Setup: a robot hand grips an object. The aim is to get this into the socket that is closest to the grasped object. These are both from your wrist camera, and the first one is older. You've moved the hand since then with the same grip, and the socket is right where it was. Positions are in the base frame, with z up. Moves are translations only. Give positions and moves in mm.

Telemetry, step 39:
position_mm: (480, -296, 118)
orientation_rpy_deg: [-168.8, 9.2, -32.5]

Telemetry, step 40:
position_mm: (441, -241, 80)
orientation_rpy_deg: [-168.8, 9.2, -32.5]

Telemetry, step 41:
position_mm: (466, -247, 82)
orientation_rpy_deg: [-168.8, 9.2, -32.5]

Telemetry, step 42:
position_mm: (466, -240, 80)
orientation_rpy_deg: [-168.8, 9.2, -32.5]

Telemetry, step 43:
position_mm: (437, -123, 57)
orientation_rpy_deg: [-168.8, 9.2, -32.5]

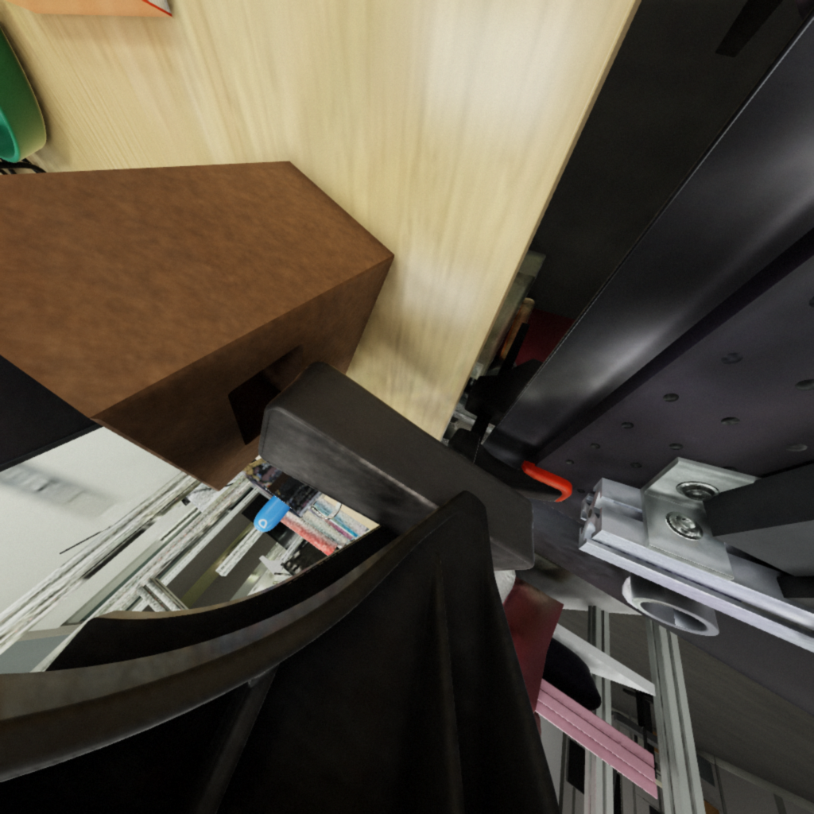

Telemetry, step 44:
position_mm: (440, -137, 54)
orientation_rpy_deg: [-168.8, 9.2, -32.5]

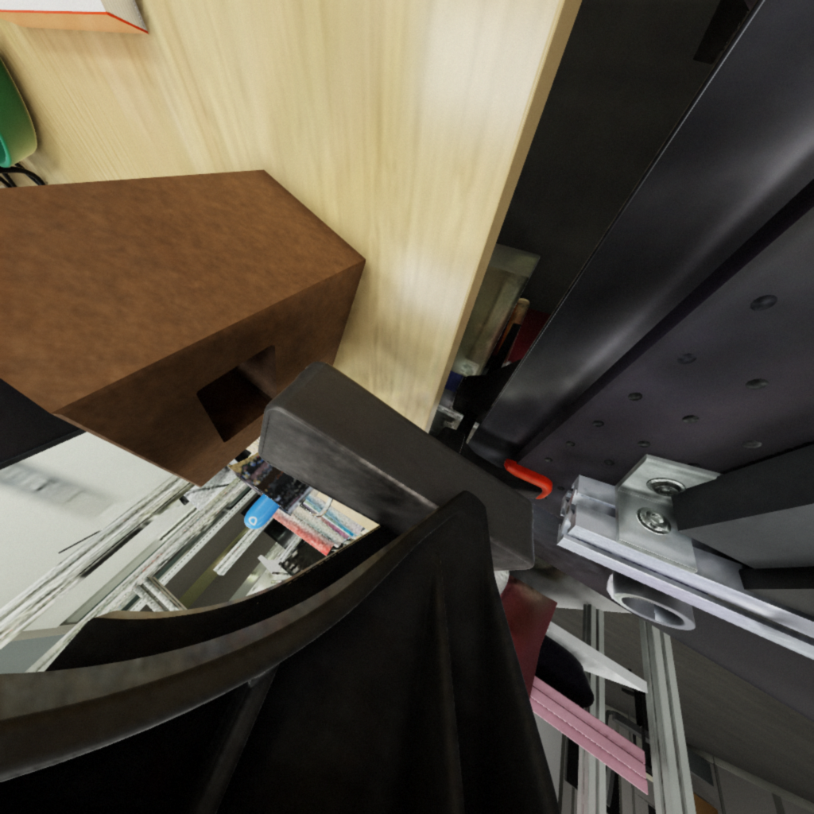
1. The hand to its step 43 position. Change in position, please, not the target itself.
(-3, 14, 3)
